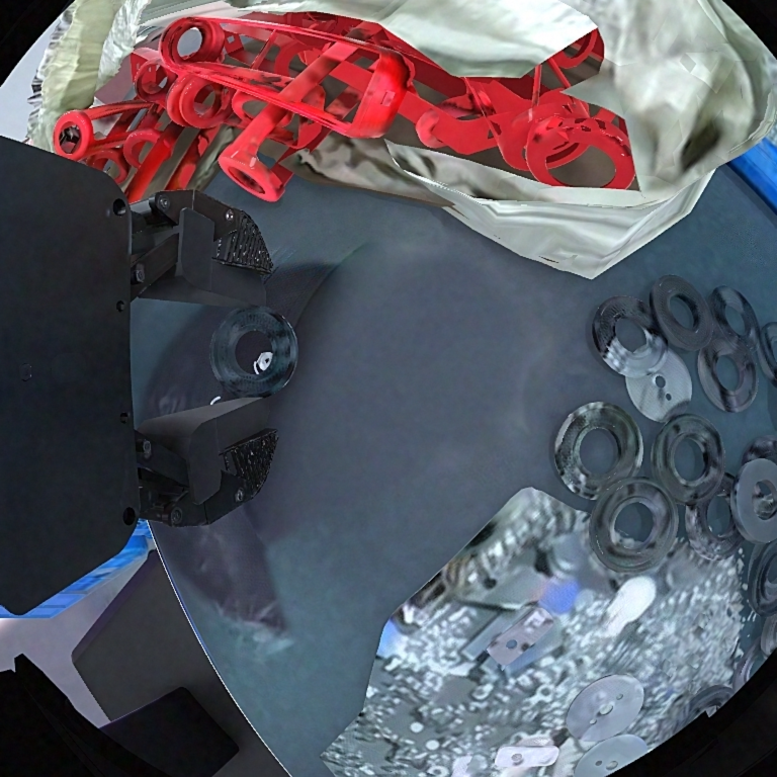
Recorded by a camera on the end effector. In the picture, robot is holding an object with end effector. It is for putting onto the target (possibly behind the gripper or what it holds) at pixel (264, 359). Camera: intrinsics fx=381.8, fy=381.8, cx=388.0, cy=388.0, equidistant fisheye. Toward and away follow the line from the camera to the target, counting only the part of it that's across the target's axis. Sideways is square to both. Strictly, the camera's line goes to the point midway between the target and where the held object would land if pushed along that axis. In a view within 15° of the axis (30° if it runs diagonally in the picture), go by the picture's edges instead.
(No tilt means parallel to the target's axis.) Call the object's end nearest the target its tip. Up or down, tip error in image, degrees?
Up 12°
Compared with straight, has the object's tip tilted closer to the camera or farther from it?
Farther from the camera.
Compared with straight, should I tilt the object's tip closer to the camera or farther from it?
Closer to the camera.
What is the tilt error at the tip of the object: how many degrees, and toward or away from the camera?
19° away from the camera
